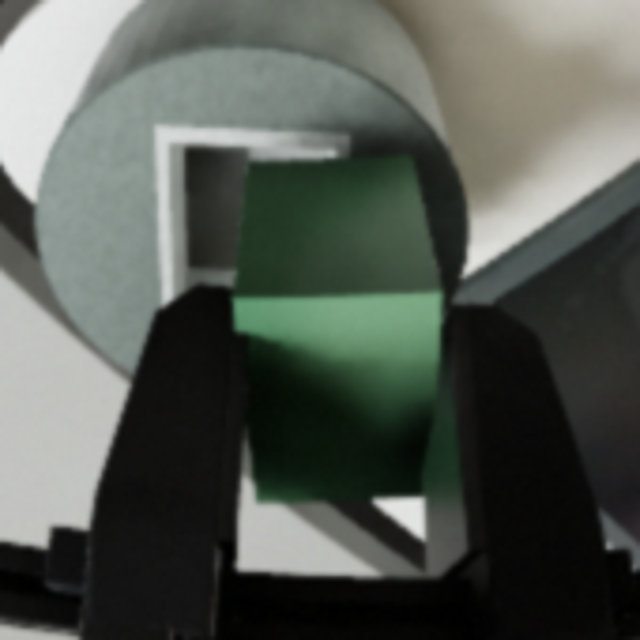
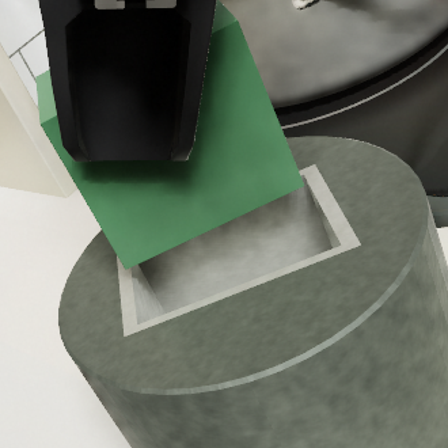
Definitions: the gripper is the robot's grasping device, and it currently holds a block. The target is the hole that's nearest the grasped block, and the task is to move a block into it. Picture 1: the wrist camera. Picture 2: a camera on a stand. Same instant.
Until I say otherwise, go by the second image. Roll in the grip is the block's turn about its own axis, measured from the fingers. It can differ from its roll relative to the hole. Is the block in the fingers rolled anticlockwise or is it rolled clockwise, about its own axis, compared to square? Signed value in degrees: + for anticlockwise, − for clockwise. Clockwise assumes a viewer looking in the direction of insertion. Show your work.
Across its leading end, its midline runs from (117, 238) to (284, 158)
Square in the fingers, that would run from (117, 232) to (287, 163)
So it's rolled about 7° anticlockwise
Answer: 7

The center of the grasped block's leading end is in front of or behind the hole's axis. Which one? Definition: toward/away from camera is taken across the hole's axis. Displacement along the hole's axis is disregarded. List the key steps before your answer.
The second image: leading end at (199, 199), hole at (223, 246)
The first image: leading end at (332, 259), hole at (250, 249)
Let g be the gap along the axis, d the offset away from the second image's camera, and s the offset to the right in the second image
s ≈ -0.2 mm
In the second image it looks 11.3 mm out along the axis: 0.83 g + 0.56 d = 11.3
In the first image it looks 13.7 mm across the axis (right is positive): 0.99 d + 0.14 s = 13.7
Solving: g = 4.3 mm, d = 13.9 mm
Answer: Behind

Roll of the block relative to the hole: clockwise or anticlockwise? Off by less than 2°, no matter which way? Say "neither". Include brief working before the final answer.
Across its leading end, its midline runs from (117, 238) to (284, 158)
Matched to the hole, that would run from (117, 234) to (286, 161)
So it's rolled about 4° anticlockwise
Answer: Anticlockwise
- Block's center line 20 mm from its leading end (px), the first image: (336, 334)
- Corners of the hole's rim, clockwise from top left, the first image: (168, 142), (336, 150), (324, 342), (175, 335)
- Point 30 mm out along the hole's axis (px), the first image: (242, 364)
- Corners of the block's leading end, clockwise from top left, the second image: (111, 210), (267, 133), (305, 186), (125, 270)
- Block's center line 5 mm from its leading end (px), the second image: (190, 180)
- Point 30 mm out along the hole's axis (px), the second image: (163, 123)
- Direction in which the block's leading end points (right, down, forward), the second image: [0.47, 0.74, 0.49]
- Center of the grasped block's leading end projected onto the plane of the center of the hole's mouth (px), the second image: (206, 214)
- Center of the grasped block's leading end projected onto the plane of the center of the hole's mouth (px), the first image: (331, 245)
